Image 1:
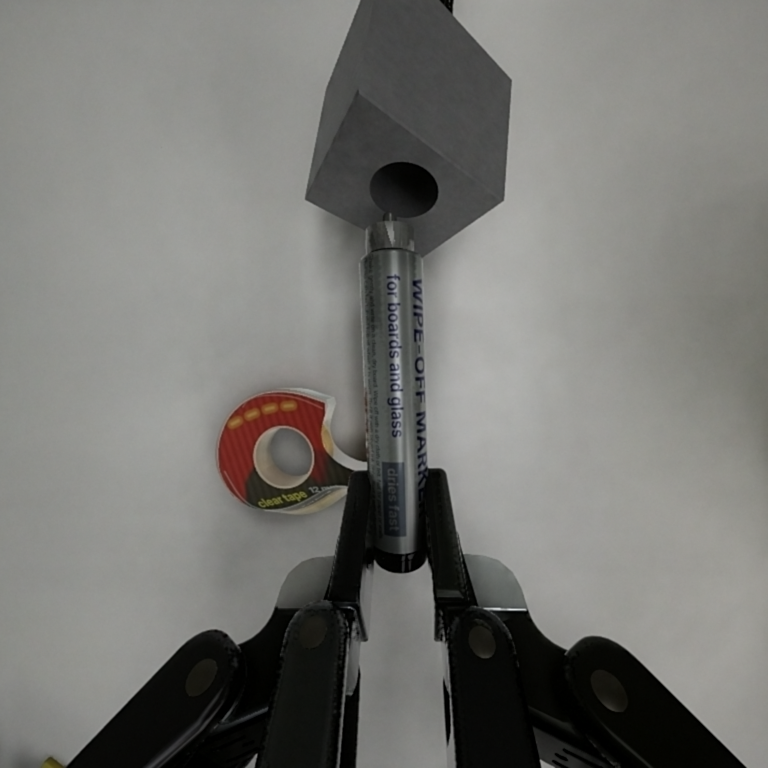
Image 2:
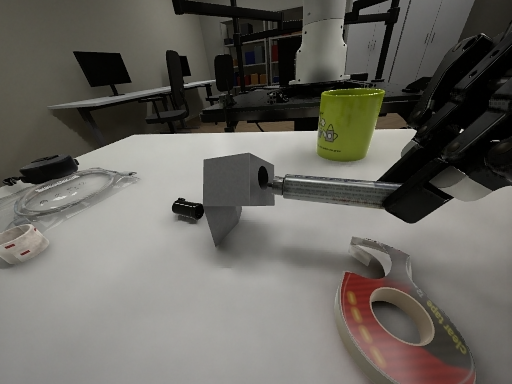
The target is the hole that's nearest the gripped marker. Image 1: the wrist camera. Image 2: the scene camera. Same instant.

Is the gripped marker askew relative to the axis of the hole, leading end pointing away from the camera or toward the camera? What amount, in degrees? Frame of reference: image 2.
Toward, 13.9°
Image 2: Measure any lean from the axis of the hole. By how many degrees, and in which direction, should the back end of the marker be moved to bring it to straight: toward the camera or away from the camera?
13.9°, toward the camera
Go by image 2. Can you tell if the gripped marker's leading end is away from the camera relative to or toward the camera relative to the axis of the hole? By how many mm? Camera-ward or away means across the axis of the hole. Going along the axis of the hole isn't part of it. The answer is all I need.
Toward, 1.7 mm
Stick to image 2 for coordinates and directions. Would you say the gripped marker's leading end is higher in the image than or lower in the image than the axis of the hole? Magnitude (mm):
Lower, 4.8 mm
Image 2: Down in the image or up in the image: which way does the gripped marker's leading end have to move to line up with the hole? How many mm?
Up, 4.8 mm
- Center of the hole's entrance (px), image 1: (403, 193)
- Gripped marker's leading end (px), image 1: (389, 211)
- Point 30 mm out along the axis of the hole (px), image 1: (390, 292)
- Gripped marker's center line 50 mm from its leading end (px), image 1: (395, 383)
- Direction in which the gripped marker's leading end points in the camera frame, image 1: [-0.04, -1.00, -0.07]
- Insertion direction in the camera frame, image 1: [0.12, -0.98, 0.17]
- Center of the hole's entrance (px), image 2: (263, 178)
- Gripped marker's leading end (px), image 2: (266, 184)
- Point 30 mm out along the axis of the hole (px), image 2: (301, 175)
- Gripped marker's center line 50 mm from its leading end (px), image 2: (336, 190)
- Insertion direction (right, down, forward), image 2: [-0.89, 0.03, 0.46]
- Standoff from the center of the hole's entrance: 3.1 mm
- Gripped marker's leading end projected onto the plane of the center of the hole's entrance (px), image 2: (262, 184)
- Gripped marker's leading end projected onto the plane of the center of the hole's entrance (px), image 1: (390, 201)
